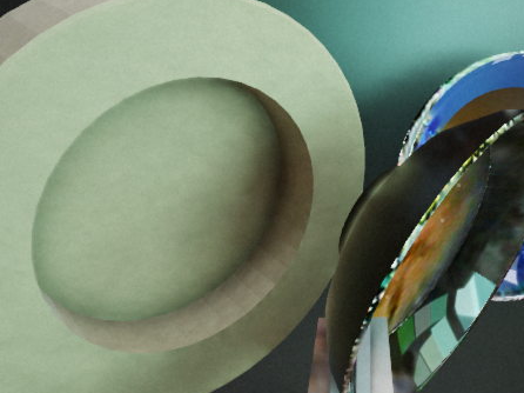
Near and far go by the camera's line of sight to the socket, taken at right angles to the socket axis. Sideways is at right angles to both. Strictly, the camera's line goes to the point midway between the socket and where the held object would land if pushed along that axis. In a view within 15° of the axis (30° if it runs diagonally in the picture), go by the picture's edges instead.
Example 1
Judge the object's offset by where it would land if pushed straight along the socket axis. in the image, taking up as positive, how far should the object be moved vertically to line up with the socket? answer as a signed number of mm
-26.8 mm

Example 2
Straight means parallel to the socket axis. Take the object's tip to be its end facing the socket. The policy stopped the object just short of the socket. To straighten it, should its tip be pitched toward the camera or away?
Its tip should be pitched away from the camera.

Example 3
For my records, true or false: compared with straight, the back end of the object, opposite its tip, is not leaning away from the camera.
False

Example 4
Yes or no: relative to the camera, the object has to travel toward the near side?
Yes
